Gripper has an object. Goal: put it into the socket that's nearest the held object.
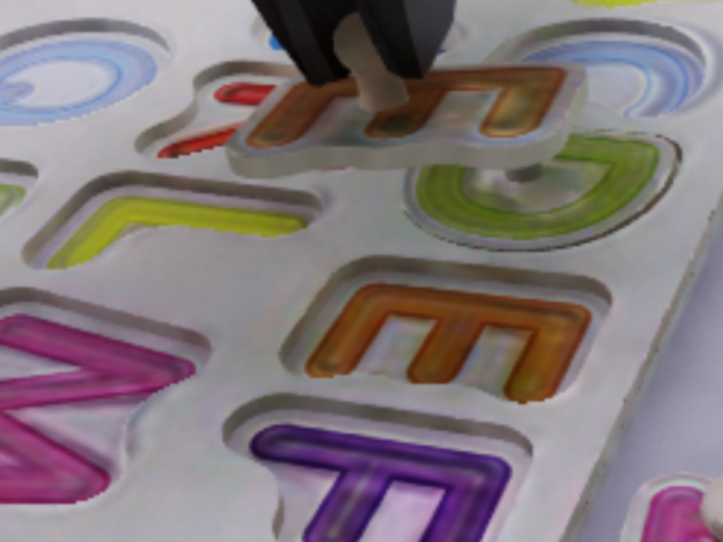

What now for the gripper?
Swing the object's back end 7.7° nearer to the camera, pivoting on its lower end. Roll it 6.6° clockwise, as seen from its back end. Then push it straight in.
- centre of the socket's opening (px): (447, 323)
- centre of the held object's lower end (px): (413, 128)
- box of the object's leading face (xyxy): [234, 82, 588, 180]
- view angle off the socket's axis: 55.3°
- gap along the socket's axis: 31.4 mm
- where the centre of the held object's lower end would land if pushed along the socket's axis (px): (446, 323)
